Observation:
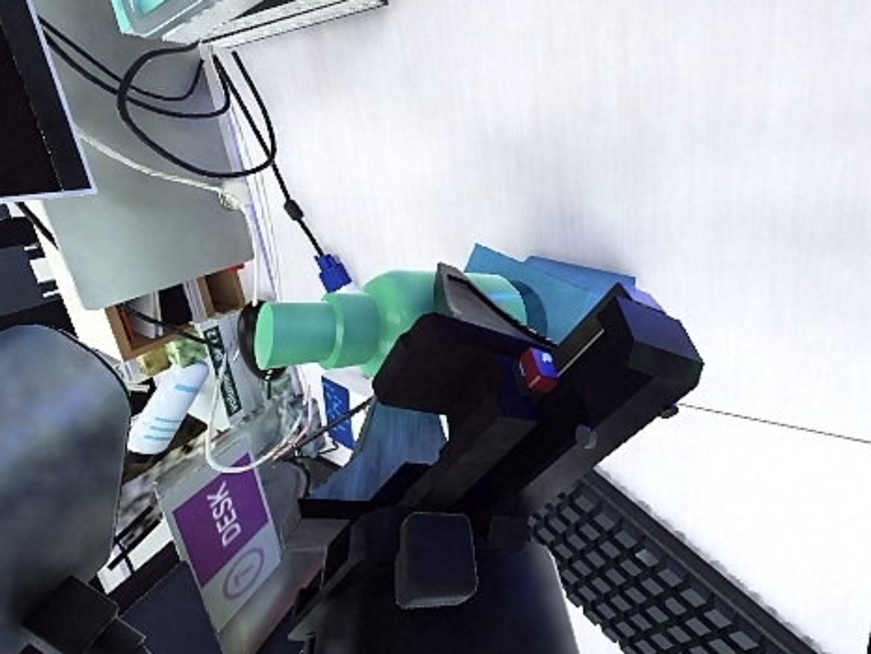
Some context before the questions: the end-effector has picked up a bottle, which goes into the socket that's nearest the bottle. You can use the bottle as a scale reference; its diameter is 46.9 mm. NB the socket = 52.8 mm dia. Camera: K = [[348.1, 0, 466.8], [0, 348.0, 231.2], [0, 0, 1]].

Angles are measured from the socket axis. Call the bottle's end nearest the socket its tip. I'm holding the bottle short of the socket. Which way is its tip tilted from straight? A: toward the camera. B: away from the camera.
A

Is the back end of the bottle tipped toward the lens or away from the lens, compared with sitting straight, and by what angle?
Away from the lens, 3°

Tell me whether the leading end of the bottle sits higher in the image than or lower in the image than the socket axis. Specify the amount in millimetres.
3.1 mm higher

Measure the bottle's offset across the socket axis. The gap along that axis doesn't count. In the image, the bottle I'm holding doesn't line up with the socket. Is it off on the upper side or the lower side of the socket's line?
upper

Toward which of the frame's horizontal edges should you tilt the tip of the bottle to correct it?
Toward the bottom edge

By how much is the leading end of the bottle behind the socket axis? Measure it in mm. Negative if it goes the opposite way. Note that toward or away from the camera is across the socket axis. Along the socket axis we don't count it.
0.3
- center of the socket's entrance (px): (505, 326)
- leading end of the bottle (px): (493, 318)
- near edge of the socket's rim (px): (547, 335)
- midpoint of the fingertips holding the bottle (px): (427, 305)
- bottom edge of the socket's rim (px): (497, 375)
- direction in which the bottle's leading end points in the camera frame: [0.72, 0.12, 0.68]
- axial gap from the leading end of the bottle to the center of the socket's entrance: 12.1 mm
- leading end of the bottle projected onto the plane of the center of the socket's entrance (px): (506, 320)
